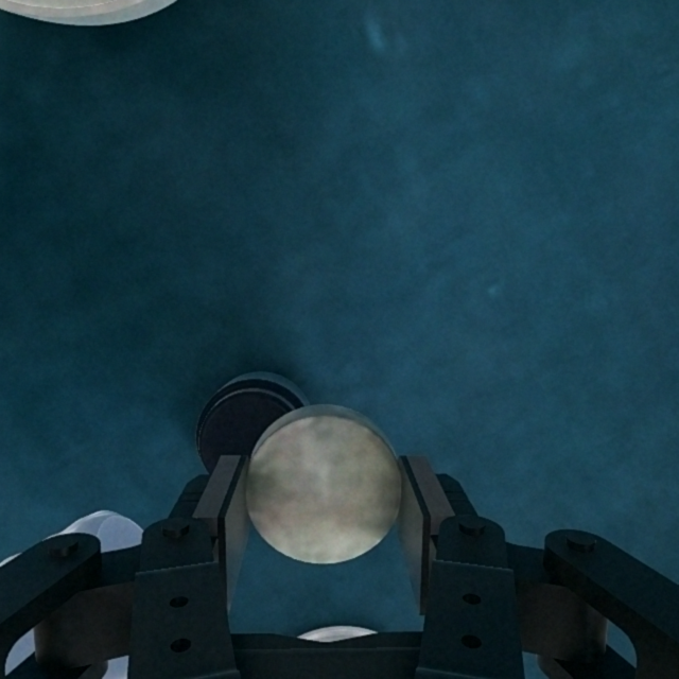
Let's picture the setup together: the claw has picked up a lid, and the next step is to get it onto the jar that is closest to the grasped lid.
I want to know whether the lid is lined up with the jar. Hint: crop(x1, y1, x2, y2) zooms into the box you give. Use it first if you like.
crop(80, 210, 480, 610)
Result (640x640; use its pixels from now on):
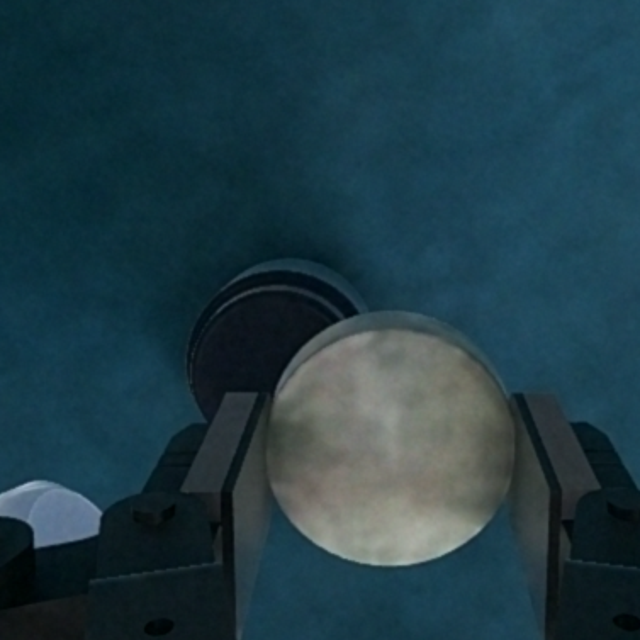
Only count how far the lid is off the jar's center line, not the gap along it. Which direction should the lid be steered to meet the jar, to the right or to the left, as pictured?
It should be steered to the left.
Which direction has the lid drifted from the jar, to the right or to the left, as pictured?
It has drifted to the right.
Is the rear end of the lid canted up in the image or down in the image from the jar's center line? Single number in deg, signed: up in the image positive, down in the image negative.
-6.5
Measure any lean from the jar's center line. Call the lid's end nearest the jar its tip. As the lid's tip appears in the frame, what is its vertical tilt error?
Tip tilted up
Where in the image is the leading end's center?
(390, 424)
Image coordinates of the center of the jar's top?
(274, 376)
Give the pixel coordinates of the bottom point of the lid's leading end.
(391, 534)
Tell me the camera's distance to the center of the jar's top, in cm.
19.7 cm
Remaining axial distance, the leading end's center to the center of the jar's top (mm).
35 mm
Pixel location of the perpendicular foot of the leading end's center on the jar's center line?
(251, 427)
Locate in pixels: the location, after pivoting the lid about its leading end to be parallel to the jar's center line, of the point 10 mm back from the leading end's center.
(391, 443)
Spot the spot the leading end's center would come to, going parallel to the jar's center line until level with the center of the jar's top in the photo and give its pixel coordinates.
(389, 374)
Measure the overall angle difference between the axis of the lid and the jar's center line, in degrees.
6.5 deg
